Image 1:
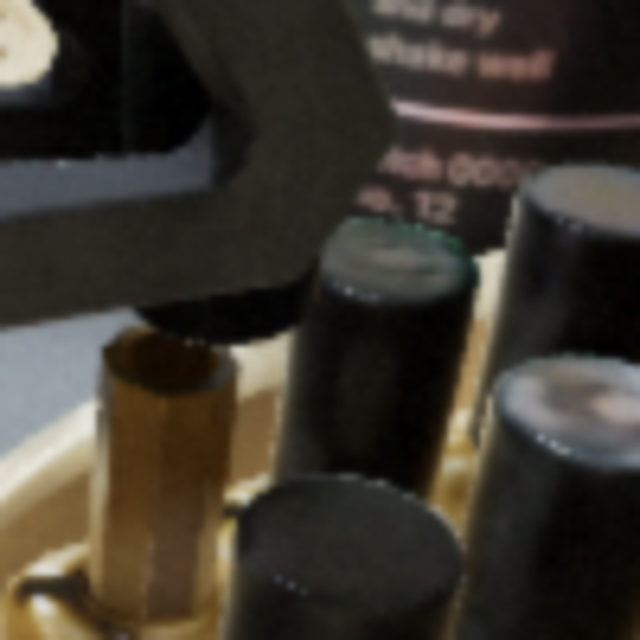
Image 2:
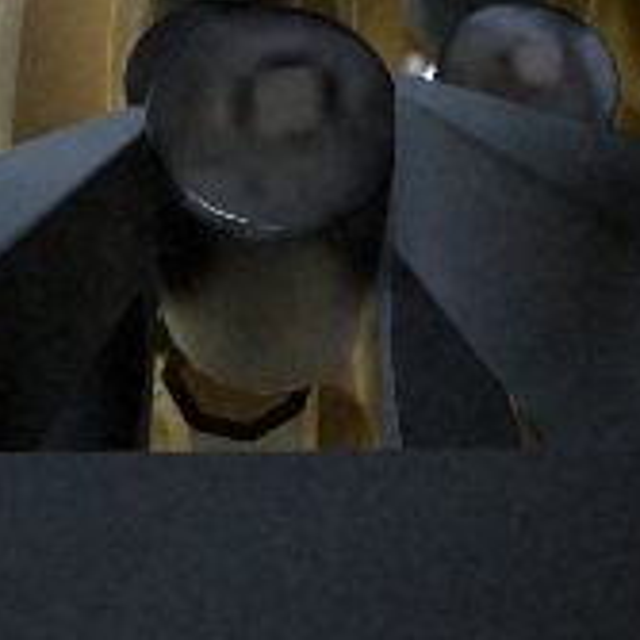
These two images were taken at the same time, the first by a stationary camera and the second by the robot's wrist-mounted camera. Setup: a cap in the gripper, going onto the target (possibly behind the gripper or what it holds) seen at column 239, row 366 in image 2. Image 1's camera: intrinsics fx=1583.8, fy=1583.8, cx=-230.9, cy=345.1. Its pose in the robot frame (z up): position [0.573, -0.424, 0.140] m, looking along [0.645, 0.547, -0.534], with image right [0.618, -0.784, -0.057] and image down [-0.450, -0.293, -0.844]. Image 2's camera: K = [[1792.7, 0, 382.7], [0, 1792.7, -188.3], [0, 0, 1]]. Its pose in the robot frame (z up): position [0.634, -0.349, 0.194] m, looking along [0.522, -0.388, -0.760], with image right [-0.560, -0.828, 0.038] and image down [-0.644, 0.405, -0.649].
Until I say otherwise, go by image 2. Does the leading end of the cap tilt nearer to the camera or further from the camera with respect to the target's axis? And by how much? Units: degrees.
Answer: Further, 5°
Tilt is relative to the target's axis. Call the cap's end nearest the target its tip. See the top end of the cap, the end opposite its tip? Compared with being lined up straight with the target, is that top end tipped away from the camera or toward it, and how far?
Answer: Toward the camera, 5 degrees.
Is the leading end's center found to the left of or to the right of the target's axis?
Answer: Right
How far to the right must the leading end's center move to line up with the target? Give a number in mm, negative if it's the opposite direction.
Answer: -2
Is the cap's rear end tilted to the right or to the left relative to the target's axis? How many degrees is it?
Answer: Right, 1°
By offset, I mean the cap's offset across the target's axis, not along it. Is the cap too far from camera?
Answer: Yes
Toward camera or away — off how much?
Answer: 3 mm away from the camera.
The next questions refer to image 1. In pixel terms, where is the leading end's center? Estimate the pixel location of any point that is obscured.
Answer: [220, 296]
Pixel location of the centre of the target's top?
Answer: [169, 357]
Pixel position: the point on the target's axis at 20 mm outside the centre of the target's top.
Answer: [189, 149]
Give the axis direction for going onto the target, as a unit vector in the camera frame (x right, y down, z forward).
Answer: [0.06, 0.84, 0.53]
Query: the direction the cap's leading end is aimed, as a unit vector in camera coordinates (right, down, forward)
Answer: [0.13, 0.81, 0.57]
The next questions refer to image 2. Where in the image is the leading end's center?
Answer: [268, 290]
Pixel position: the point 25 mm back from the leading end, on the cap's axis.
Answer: [273, 145]
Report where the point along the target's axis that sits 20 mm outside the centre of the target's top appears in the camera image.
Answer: [232, 242]
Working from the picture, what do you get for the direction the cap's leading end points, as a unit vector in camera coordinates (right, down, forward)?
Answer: [-0.06, 0.58, 0.81]
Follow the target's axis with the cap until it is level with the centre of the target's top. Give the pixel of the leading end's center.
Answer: [269, 329]
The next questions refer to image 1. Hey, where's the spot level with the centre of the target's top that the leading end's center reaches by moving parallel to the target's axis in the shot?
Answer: [212, 363]
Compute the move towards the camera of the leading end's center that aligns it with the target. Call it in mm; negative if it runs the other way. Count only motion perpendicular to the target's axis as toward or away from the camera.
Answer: 0
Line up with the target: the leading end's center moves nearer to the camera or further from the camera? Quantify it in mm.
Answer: 0 mm
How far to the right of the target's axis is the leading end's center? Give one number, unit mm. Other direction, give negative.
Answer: 4
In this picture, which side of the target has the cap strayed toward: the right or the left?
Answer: It has strayed toward the right.
